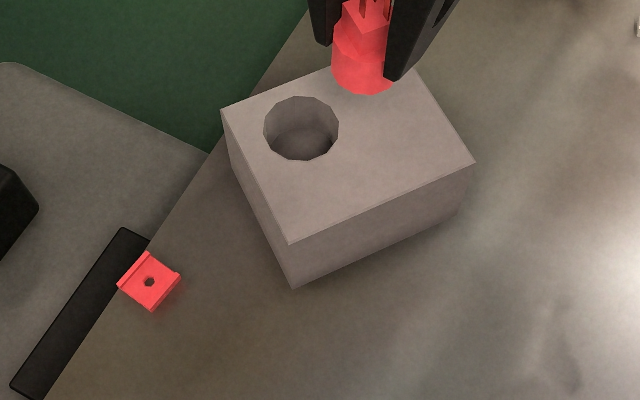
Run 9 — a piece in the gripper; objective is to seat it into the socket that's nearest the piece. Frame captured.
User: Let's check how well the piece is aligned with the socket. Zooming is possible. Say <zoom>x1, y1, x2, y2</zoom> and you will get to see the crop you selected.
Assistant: <zoom>190, 0, 550, 360</zoom>
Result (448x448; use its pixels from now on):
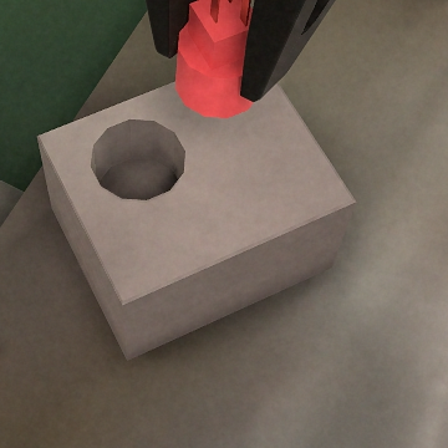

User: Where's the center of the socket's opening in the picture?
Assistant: (138,158)

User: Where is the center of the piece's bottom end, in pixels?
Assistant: (217,84)

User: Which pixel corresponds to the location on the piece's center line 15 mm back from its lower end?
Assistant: (223,37)

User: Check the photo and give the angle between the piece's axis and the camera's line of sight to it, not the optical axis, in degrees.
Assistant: 36

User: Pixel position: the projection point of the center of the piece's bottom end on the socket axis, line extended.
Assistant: (135,80)

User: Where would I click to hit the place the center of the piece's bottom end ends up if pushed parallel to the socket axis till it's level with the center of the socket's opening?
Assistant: (210,163)

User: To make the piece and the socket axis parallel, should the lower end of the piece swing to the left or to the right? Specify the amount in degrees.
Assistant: 1° right

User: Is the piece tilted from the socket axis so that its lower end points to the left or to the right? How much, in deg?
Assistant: 1° left

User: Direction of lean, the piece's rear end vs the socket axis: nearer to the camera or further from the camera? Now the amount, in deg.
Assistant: 0°
